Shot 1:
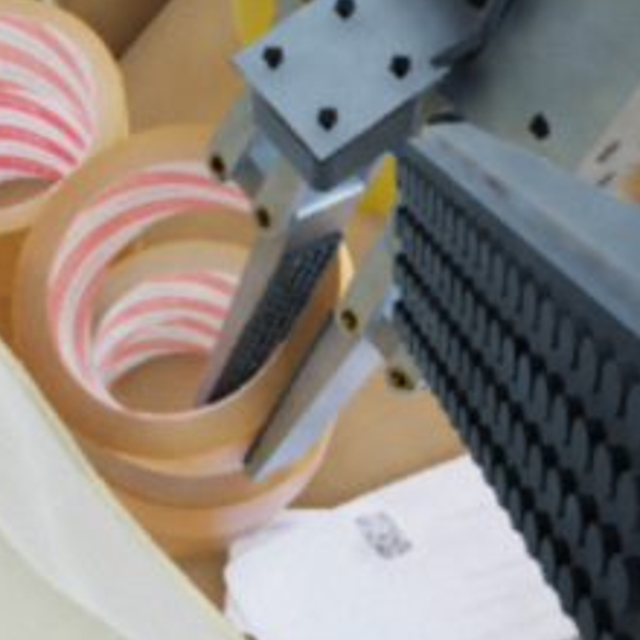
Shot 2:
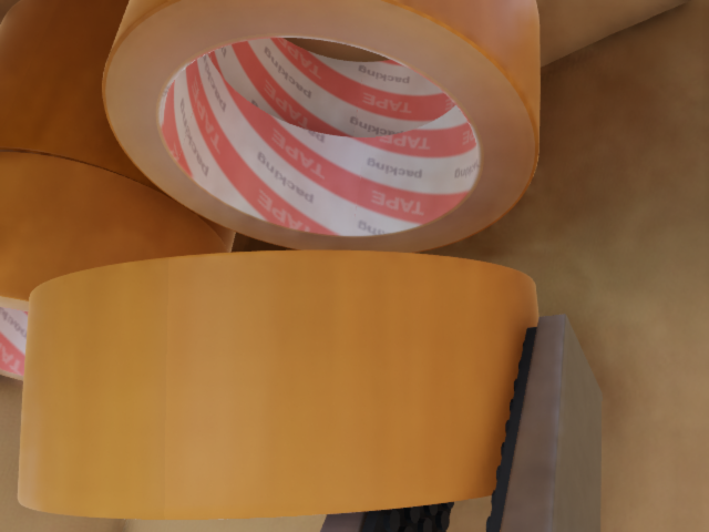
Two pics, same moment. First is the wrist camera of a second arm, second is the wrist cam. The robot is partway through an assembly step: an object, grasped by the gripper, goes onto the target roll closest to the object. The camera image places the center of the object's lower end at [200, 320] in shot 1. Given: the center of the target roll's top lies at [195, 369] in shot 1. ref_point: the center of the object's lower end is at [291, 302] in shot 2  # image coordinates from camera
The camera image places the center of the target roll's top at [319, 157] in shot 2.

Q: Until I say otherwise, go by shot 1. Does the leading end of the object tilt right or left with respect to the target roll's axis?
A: Right
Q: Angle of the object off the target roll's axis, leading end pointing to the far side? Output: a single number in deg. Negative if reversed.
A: 10
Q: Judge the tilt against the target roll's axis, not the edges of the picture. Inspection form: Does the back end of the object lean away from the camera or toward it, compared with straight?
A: The back end leans 10° toward the camera.
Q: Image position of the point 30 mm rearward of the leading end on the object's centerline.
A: [174, 294]
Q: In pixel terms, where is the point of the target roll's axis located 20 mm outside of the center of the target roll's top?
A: [195, 345]
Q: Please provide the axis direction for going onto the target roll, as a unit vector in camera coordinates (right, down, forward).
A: [0.07, 0.28, 0.96]
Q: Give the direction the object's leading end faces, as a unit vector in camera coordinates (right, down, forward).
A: [0.32, 0.10, 0.94]
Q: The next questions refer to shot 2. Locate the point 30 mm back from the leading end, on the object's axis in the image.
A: [294, 448]
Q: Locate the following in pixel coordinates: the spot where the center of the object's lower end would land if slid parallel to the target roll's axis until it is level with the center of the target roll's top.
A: [318, 153]
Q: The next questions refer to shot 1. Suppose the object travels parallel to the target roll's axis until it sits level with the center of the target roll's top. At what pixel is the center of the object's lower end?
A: [199, 369]
